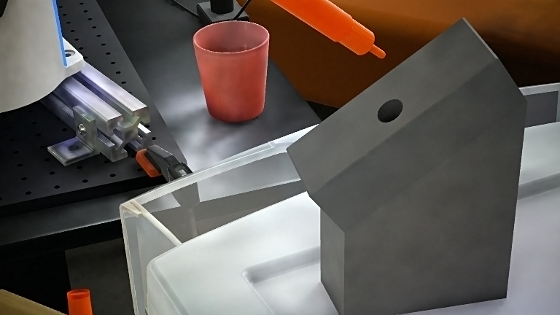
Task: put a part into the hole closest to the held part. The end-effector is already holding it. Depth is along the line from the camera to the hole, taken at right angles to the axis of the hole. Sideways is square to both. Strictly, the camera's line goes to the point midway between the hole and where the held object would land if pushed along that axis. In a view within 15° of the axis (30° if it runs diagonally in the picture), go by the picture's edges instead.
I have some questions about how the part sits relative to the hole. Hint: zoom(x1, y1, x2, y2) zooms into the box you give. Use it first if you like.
zoom(250, 0, 470, 220)
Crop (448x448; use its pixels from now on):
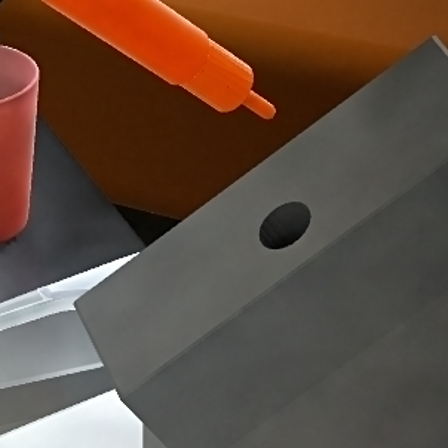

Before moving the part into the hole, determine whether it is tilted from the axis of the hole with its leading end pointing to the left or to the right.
Right

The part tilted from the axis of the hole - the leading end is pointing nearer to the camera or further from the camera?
Further

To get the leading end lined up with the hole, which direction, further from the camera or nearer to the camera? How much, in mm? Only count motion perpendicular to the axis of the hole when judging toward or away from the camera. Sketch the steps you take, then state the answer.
Leading end at (272, 114), hole at (284, 225)
Gap along the axis ≈ 17.8 mm
Pushed straight in, it lands at (326, 183)
Its miss has a component of 7.3 px further from the camera
Scale that way ≈ 4.15 px/mm
Offset = 7.3 / 4.15 = 1.8 mm
Answer: 1.8 mm nearer

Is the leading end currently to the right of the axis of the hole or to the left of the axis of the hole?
Right

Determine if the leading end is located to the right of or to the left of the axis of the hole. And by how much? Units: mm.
9.2 mm right

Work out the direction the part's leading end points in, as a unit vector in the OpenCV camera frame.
[0.69, 0.37, 0.62]
